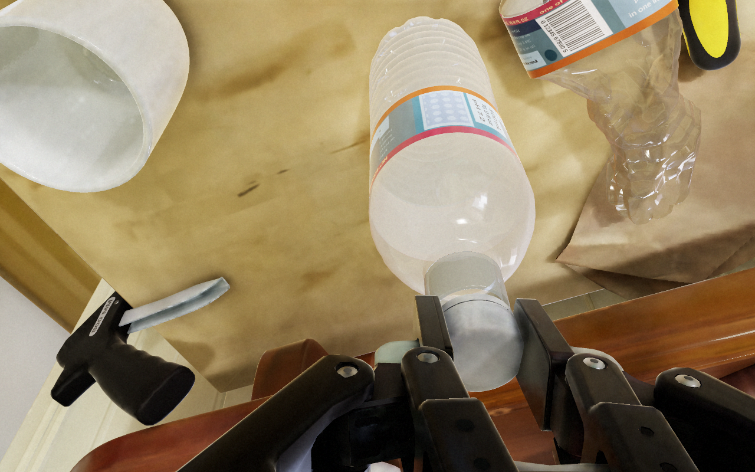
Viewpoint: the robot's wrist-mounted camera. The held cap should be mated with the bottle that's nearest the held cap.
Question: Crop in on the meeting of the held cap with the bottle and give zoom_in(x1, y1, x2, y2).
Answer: zoom_in(410, 240, 570, 400)
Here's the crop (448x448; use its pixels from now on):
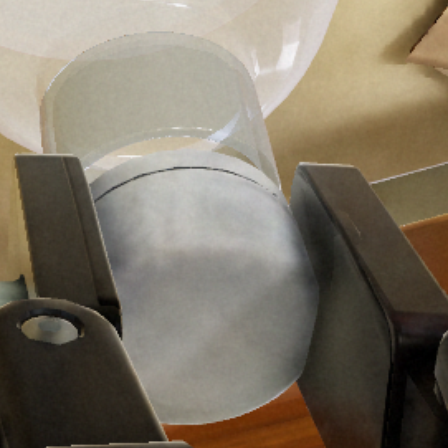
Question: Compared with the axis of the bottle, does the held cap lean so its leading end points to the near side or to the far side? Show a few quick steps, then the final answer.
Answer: If it were straight, the held cap would be seen about 50° from end-on
It's seen about 39° from end-on
Its rear end leans 50 - 39 = 11° to the near side, so its leading end points to the far side
=> Far side
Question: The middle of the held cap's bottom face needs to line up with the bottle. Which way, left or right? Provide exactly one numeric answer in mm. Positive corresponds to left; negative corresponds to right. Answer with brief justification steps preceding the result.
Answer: Leading end at [174, 244], bottle at [165, 209]
Gap along the axis ≈ 4.3 mm
Pushed straight on, it lands at [168, 215]
Its miss has a component of 1.8 px right
Scale that way ≈ 8.95 px/mm
Offset = 1.8 / 8.95 = 0.2 mm
=> 0.2
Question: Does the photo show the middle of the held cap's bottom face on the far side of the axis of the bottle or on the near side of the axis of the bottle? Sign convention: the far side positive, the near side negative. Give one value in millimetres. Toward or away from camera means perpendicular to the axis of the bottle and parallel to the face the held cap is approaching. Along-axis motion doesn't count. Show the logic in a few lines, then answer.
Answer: Leading end at [174, 244], bottle at [165, 209]
Gap along the axis ≈ 4.3 mm
Pushed straight on, it lands at [168, 215]
Its miss has a component of 5.7 px to the far side
Scale that way ≈ 5.94 px/mm
Offset = 5.7 / 5.94 = 1.0 mm
=> 1.0
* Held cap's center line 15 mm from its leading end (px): [198, 336]
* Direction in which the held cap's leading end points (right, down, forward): [-0.01, -0.48, 0.88]
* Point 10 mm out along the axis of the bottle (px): [178, 279]
